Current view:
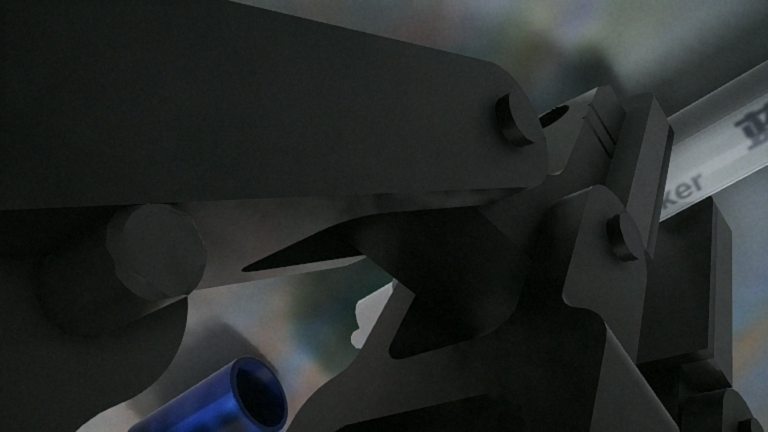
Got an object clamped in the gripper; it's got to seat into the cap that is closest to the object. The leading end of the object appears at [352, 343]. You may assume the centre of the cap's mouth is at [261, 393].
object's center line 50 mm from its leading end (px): [596, 207]
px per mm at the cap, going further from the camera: 3.0
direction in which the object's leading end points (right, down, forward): [-0.81, 0.50, 0.31]
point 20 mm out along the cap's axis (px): [342, 346]
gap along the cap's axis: 22.0 mm
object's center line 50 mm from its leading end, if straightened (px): [594, 204]
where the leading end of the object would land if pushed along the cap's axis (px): [263, 394]
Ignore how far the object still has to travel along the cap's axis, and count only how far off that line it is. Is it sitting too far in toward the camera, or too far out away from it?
Too far out away from it
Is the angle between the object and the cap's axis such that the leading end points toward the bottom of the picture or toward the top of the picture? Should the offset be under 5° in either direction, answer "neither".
neither
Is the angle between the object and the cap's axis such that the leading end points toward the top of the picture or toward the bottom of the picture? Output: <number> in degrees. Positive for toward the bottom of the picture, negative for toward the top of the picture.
-1
